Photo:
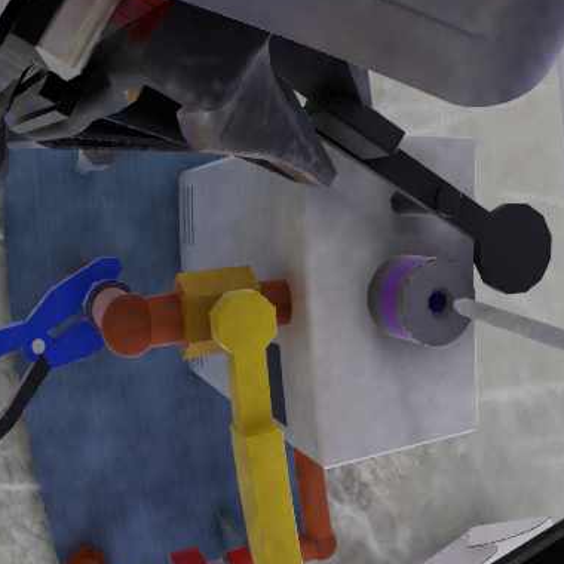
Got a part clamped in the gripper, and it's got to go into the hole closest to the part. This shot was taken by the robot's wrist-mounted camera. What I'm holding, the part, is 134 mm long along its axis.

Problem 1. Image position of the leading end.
(456, 304)

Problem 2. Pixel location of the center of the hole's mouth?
(439, 302)

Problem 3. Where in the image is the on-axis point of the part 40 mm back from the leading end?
(544, 333)

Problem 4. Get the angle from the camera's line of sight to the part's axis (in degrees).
36°

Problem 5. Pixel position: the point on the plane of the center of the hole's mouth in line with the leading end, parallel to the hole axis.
(425, 298)

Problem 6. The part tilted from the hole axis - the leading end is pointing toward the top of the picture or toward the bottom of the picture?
Up

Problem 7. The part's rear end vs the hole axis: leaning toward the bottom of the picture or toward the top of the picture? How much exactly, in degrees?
Down, 4°

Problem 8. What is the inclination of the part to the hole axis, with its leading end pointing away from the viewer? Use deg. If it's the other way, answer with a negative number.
-2

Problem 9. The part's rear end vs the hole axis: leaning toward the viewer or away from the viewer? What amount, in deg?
Away, 2°

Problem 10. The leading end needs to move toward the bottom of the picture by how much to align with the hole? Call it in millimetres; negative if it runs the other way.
1

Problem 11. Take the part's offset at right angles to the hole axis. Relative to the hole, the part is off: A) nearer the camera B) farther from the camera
A

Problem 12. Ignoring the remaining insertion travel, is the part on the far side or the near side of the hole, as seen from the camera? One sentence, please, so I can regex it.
It is on the near side.

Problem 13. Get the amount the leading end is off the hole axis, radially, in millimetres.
6 mm
